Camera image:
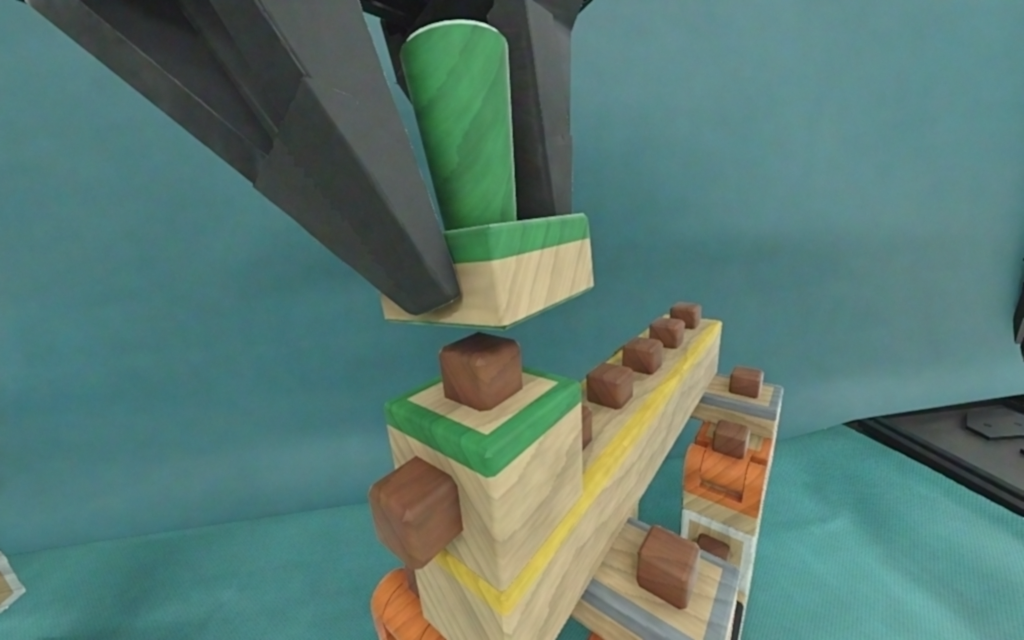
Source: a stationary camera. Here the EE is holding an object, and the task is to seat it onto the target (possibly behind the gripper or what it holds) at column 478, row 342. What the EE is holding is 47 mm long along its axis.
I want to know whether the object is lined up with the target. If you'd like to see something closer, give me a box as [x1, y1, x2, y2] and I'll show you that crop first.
[370, 30, 770, 430]
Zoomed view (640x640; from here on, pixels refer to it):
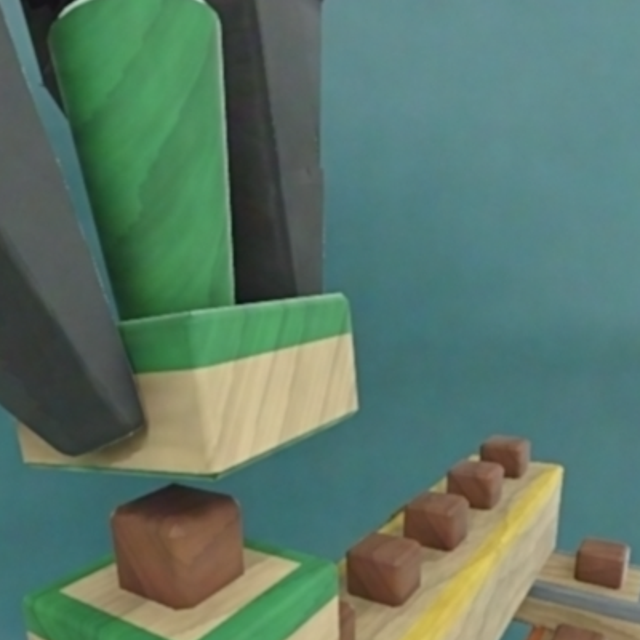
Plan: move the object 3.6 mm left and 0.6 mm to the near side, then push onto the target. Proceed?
Not yet. Tilt the object's upper end 4 deg right and 4 deg to the near side, pivoting on its lower end. Then make that move, and push it straight on.
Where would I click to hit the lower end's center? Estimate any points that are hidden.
(196, 441)
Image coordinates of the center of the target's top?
(174, 500)
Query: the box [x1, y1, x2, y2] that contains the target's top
[105, 479, 242, 527]
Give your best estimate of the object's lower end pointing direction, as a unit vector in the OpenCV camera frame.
[0.14, 0.96, 0.24]
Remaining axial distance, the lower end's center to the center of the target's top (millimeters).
7.6 mm
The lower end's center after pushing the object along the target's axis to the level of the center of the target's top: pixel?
(201, 496)
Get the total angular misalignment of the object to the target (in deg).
5
